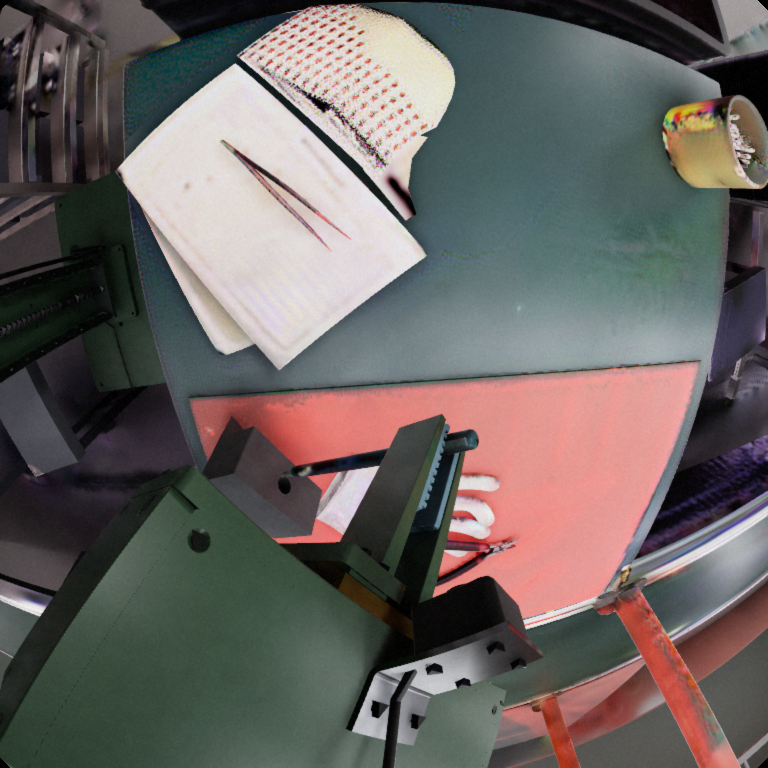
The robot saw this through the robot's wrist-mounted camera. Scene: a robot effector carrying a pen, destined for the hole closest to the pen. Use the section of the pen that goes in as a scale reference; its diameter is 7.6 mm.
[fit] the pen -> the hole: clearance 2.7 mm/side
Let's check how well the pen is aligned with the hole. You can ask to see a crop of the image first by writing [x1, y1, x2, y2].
[230, 430, 340, 540]
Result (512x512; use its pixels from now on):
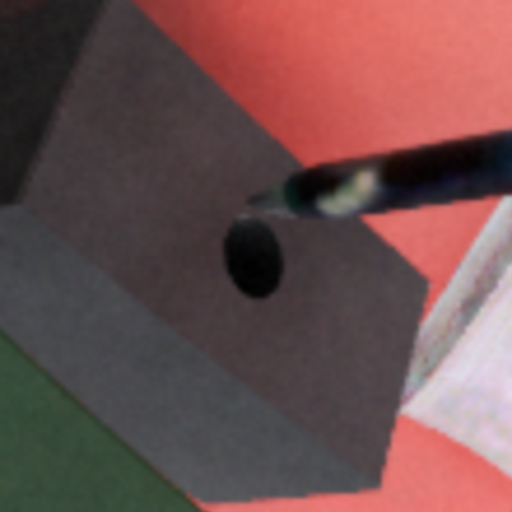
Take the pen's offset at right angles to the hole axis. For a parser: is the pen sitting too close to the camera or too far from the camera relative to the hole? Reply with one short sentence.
It is too close to the camera.
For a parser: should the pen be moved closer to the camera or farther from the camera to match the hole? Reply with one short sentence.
It should be moved farther from the camera.
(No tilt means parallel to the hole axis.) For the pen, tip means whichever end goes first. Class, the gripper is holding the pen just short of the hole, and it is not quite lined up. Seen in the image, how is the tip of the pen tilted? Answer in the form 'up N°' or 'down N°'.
up 3°
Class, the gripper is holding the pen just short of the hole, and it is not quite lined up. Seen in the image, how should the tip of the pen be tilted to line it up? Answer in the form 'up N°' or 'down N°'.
down 3°
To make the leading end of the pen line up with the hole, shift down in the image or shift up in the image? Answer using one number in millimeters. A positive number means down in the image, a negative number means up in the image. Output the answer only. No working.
8.0
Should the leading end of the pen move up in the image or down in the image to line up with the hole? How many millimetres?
down, 8.0 mm
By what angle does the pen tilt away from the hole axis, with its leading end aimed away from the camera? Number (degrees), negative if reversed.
15
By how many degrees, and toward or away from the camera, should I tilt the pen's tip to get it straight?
15 degrees, toward the camera.
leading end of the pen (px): [251, 202]
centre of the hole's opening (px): [253, 257]
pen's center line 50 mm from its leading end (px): [471, 168]
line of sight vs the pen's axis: 33 degrees
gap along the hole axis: 10.8 mm
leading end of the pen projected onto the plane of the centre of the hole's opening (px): [199, 214]
